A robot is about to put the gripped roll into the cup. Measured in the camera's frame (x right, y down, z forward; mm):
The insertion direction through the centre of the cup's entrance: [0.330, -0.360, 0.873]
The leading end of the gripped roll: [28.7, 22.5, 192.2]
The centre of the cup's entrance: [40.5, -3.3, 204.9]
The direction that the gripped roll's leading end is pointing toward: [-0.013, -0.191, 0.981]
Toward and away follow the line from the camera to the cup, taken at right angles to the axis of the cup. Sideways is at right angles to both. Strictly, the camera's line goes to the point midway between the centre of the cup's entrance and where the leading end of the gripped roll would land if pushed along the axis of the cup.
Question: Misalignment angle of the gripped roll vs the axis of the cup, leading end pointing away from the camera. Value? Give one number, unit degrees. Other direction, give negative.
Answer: 17

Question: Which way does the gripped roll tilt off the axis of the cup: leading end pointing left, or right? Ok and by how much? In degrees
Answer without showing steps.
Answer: Left, 15 degrees

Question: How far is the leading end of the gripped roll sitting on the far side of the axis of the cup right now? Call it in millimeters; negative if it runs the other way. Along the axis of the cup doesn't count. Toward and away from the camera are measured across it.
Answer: 19.3
